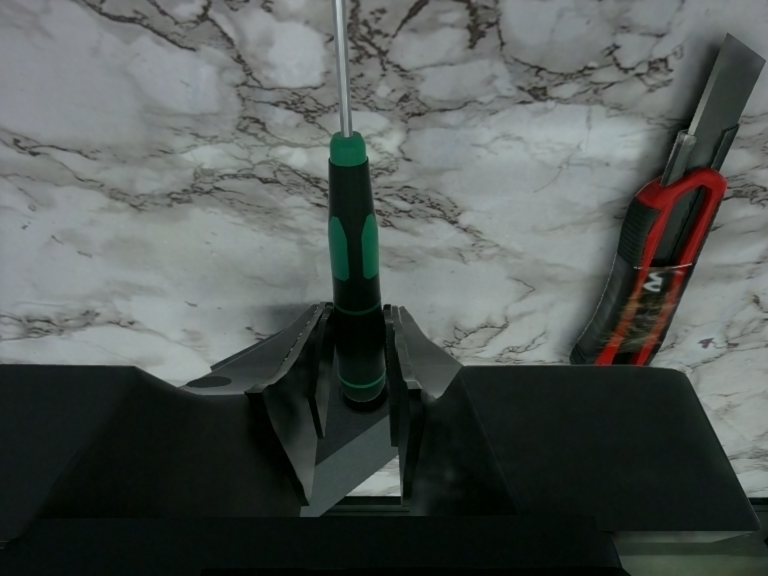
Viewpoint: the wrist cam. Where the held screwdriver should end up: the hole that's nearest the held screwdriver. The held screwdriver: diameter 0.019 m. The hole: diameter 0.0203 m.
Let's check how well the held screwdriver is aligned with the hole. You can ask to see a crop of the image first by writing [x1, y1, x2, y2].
[260, 290, 490, 520]
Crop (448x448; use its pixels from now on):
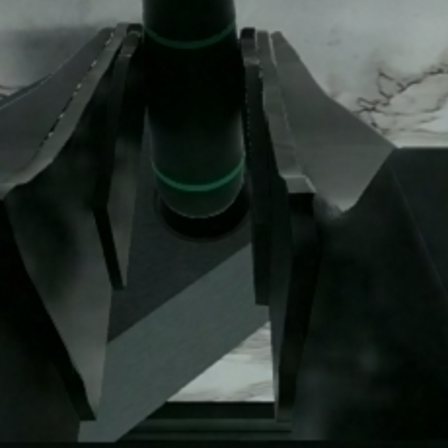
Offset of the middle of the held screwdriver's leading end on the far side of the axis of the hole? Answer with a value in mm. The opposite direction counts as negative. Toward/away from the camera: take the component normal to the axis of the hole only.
-2
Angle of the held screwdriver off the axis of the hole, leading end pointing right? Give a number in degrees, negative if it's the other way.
0
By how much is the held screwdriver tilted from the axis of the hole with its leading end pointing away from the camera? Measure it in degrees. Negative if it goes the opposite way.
-1
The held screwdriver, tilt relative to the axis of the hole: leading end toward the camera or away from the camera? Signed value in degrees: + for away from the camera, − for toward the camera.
-1
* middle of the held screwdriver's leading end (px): x=200, y=187
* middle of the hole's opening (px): x=204, y=197
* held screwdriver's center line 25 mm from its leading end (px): x=195, y=107
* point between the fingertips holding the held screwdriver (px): x=190, y=29
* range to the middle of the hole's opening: 18.1 cm
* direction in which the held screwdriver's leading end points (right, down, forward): [0.01, 0.77, 0.64]
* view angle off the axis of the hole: 36°
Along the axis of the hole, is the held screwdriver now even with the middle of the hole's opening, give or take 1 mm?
no
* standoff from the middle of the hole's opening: 6 mm
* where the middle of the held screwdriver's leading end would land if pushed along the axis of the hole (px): x=201, y=205
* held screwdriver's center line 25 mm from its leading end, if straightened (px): x=194, y=108
